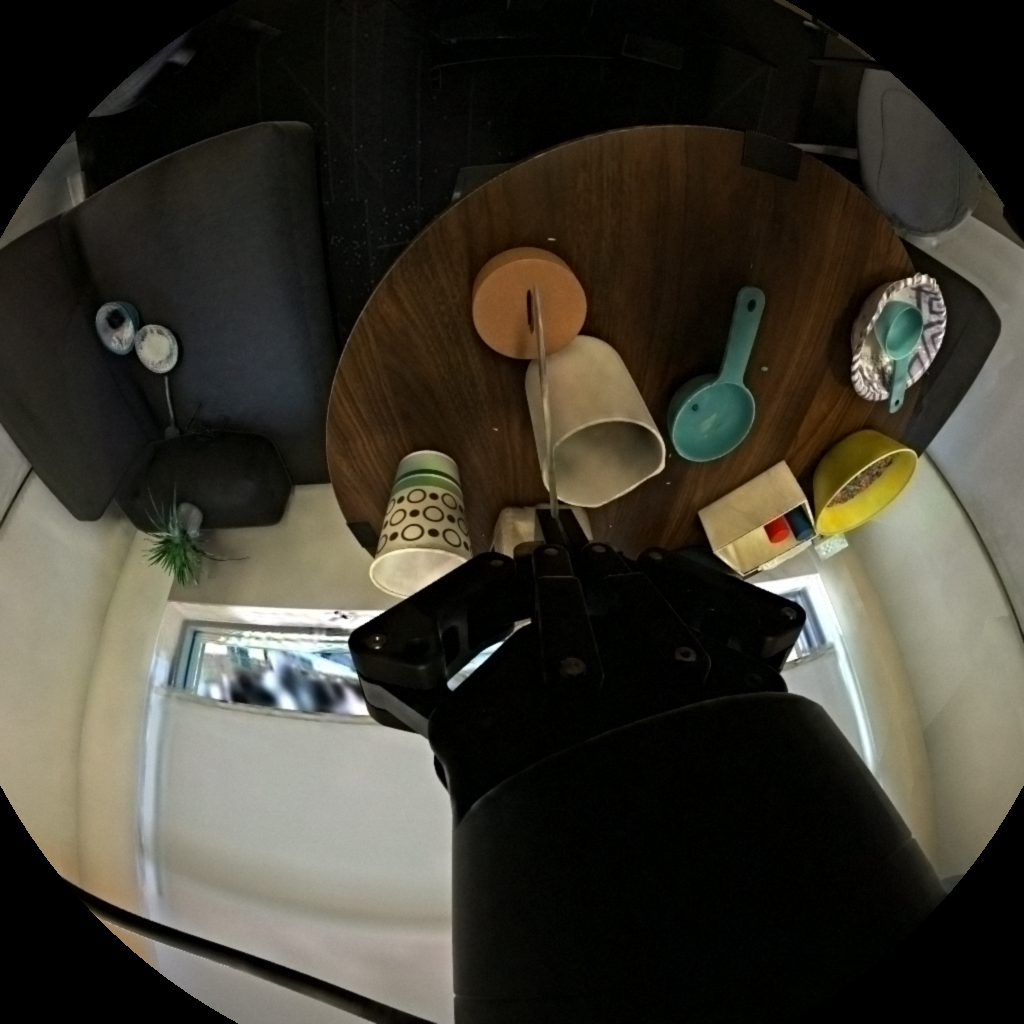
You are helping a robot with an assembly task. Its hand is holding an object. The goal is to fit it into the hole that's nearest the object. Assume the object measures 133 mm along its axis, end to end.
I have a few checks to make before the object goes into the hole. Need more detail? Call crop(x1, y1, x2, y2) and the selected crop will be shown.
crop(340, 120, 710, 490)
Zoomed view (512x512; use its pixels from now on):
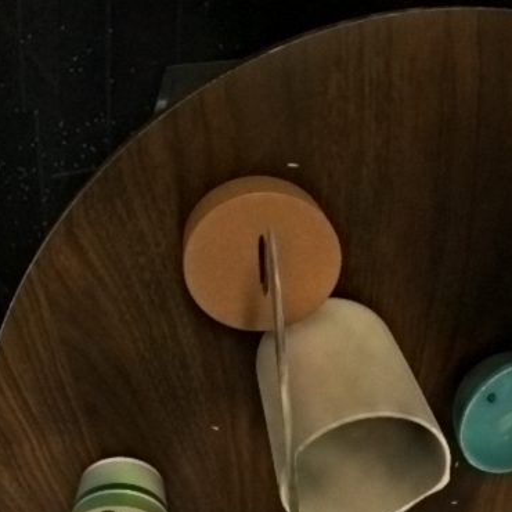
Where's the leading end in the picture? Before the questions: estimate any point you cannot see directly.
(270, 252)
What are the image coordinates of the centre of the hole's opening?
(263, 266)
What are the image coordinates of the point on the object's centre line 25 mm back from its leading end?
(276, 303)
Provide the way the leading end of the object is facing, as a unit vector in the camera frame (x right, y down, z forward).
[-0.05, -0.98, 0.21]
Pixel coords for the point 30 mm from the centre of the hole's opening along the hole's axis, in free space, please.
(272, 296)
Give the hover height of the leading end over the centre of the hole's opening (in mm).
35.9
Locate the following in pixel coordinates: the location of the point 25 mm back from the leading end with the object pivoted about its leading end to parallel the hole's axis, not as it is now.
(280, 281)
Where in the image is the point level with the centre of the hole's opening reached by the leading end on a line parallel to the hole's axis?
(259, 221)
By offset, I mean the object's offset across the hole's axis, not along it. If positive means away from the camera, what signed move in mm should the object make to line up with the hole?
+22.1 mm
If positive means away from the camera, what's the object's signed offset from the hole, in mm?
-22.1 mm
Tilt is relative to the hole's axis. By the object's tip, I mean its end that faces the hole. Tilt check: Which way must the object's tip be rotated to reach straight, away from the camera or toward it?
The tip must be rotated 23° away from the camera.
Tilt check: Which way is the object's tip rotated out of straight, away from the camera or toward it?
The tip is rotated 23° toward the camera.
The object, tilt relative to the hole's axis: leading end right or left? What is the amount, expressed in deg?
9° right
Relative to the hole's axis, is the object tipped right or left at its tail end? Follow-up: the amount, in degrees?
9° left
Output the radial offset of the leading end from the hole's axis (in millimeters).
22.6
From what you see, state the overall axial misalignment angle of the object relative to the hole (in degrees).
24
